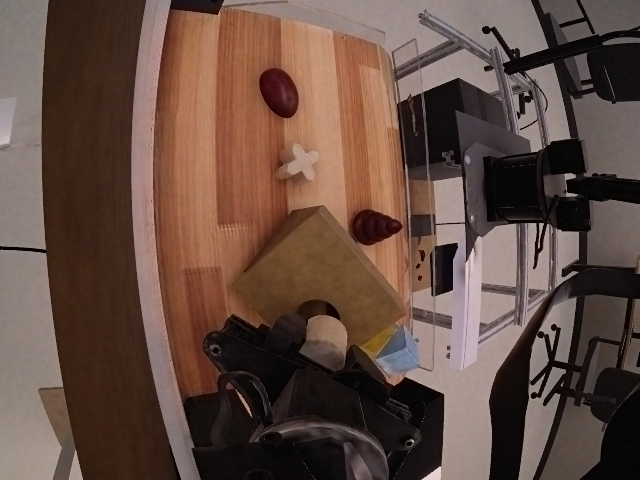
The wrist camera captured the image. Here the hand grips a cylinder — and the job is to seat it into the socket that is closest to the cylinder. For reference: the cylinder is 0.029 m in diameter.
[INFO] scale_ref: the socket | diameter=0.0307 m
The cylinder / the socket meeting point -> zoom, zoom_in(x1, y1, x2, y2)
zoom_in(260, 270, 370, 380)
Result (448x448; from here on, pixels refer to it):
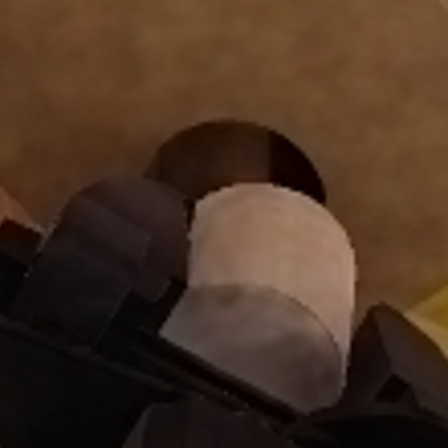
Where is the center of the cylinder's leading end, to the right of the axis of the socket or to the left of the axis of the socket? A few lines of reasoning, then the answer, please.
Leading end at (261, 264), socket at (232, 206)
Gap along the axis ≈ 13.5 mm
Pushed straight in, it lands at (270, 225)
Its miss has a component of 41.4 px to the right
Scale that way ≈ 6.14 px/mm
Offset = 41.4 / 6.14 = 6.7 mm
Final answer: right
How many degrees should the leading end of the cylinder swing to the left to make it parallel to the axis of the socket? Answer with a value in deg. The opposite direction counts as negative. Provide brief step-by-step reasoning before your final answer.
Leading end at (261, 264)
20 mm back along its center line: (244, 334)
If it were straight, that would be at (245, 332)
The difference has a component of 0.2 px to the left
At about 7.18 px/mm, that's 0.2 / 7.18 = 0.0 mm
Its rear end leans asin(0.0 / 20) = 0° that way
Final answer: 0
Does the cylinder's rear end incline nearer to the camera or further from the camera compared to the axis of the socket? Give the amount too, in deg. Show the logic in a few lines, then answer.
If it were straight, the cylinder would be seen about 30° from end-on
It's seen about 30° from end-on
Its rear end leans 30 - 30 = 0°
Final answer: 0°
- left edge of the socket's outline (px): (141, 182)
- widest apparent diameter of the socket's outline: 188 px
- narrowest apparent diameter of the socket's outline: 165 px
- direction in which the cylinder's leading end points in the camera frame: [0.12, -0.21, 0.97]
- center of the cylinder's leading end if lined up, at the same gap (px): (220, 244)
